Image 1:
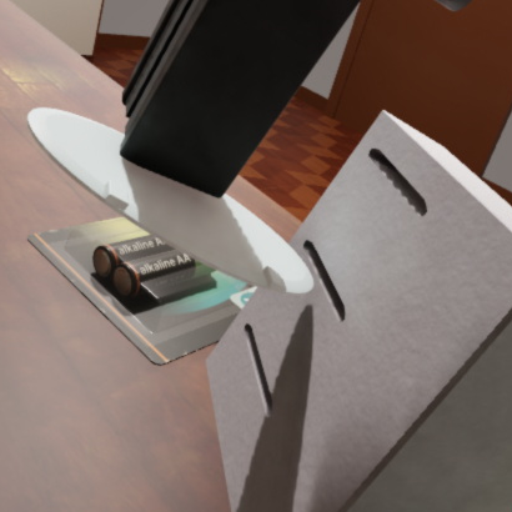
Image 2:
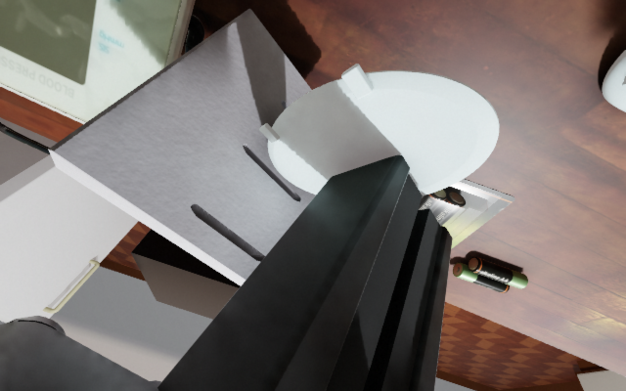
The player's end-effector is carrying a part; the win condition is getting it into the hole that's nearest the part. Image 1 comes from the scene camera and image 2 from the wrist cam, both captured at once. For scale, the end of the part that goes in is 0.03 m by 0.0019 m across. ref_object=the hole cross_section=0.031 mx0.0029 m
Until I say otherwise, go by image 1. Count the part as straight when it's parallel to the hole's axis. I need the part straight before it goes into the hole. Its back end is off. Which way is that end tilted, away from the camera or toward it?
Toward the camera.
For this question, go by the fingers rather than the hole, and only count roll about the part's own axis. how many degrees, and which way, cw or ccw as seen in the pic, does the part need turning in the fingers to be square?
5.6° cw
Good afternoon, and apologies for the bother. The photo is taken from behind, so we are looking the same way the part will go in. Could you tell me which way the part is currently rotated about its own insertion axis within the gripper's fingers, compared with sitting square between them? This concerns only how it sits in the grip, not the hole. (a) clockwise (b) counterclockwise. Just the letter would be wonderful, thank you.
b
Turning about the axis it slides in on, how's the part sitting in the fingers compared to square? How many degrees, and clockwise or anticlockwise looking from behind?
5.6 degrees anticlockwise
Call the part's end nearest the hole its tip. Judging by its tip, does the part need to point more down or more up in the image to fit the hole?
up
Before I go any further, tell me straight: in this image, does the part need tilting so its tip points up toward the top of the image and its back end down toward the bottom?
Yes
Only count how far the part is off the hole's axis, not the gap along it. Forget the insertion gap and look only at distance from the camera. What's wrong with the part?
Too far from the camera.
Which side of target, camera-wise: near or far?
Far.
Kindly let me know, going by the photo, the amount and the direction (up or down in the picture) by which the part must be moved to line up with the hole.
Up, 1 mm
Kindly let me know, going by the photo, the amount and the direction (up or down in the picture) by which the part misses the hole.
Down, 1 mm
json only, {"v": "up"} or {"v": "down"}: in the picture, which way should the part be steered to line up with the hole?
{"v": "up"}
